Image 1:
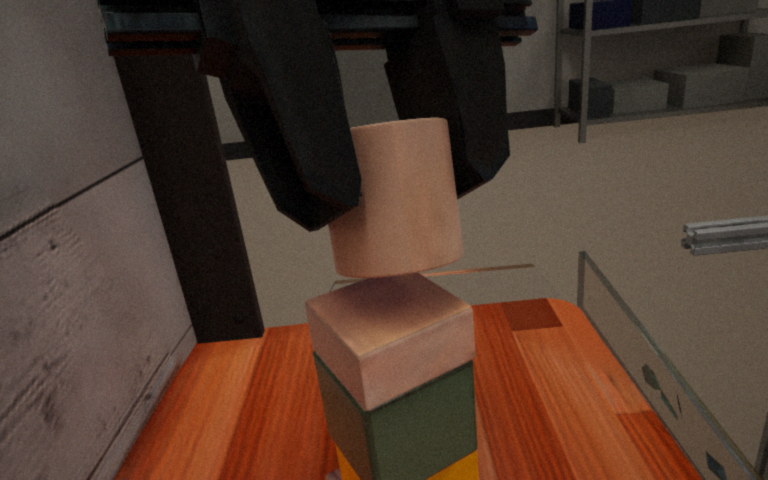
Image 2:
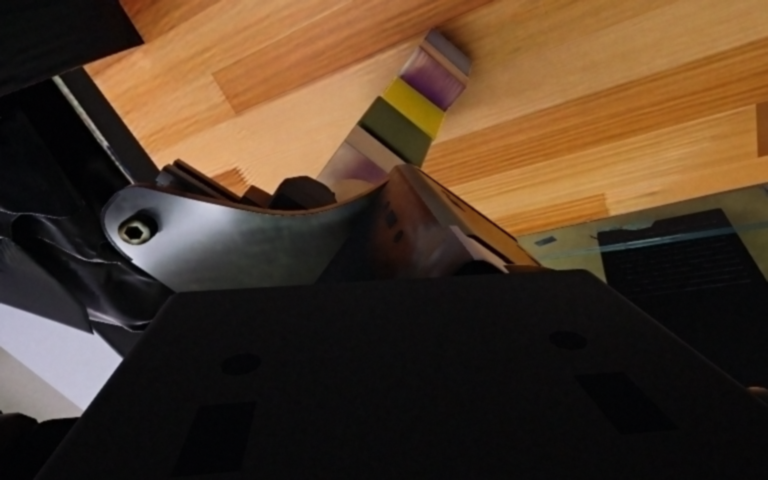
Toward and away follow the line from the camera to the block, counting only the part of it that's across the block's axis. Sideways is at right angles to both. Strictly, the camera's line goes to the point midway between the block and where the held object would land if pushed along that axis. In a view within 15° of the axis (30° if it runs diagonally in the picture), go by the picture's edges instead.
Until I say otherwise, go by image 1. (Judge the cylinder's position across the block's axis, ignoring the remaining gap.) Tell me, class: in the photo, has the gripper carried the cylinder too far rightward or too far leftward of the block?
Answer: It has carried it too far rightward.
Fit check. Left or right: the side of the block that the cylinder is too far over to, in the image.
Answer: Right
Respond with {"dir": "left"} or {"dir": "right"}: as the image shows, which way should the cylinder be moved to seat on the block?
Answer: {"dir": "left"}
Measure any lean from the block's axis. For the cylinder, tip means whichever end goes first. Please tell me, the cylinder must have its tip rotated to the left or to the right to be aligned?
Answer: To the left.
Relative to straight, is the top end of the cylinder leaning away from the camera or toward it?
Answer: It leans 16 degrees away from the camera.
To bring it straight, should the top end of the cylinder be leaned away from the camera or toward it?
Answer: Lean it 16 degrees toward the camera.
